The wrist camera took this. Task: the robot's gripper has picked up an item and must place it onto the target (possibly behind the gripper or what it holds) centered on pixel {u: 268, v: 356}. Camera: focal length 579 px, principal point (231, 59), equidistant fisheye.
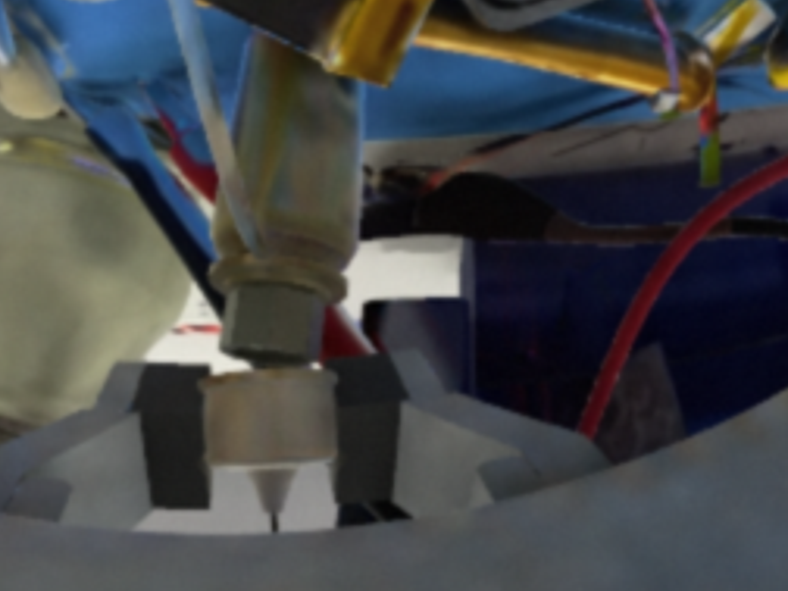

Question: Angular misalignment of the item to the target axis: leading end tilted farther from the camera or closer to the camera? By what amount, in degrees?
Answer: Farther, 1°
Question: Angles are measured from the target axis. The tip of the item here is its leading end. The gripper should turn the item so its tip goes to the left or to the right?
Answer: So the tip goes to the right.
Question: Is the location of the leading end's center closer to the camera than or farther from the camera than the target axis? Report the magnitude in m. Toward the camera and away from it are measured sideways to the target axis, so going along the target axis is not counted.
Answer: Unclear from this view: somewhere between 0.002 m closer and 0.008 m farther. I'd look again from closer, or from another side.
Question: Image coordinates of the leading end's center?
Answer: (267, 381)
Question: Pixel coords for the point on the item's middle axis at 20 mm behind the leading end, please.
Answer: (273, 517)
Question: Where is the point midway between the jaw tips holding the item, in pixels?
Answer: (267, 394)
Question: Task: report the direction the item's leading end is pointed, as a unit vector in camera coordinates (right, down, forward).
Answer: [-0.02, -0.74, 0.67]
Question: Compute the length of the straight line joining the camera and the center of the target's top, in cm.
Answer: 8.2 cm
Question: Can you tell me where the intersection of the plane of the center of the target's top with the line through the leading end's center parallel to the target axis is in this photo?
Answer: (270, 362)
